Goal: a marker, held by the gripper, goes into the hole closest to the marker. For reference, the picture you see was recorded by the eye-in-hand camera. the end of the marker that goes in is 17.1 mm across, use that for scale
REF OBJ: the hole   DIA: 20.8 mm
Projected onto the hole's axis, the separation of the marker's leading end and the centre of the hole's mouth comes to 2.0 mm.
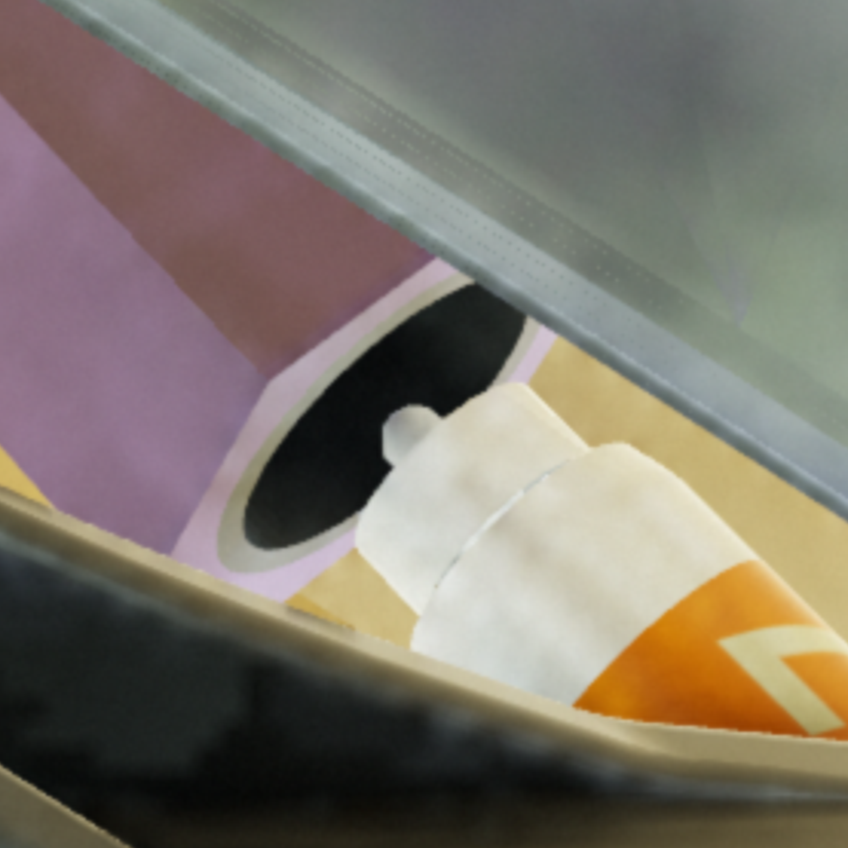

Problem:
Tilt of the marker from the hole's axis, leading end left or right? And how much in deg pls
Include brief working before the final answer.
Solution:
Leading end at (392, 416)
20 mm back along its center line: (649, 680)
If it were straight, that would be at (645, 684)
The difference has a component of 5.0 px right
At about 19.43 px/mm, that's 5.0 / 19.43 = 0.3 mm
Its rear end leans asin(0.3 / 20) = 1° that way, so its leading end points left
=> Left, 1°
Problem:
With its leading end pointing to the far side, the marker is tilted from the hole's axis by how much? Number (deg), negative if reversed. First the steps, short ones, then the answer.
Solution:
If it were straight, the marker would be seen about 72° from end-on
It's seen about 71° from end-on
Its rear end leans 72 - 71 = 1° to the near side, so its leading end points to the far side
=> 1
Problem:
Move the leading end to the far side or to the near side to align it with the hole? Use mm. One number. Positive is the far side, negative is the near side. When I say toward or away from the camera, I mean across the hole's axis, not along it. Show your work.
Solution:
Leading end at (392, 416), hole at (388, 415)
Gap along the axis ≈ 2.0 mm
Pushed straight in, it lands at (369, 391)
Its miss has a component of 30.9 px to the near side
Scale that way ≈ 5.9 px/mm
Offset = 30.9 / 5.9 = 5.2 mm
=> 5.2
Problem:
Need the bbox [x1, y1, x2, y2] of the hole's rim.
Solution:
[243, 277, 529, 550]
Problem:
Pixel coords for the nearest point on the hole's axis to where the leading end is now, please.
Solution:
(412, 439)
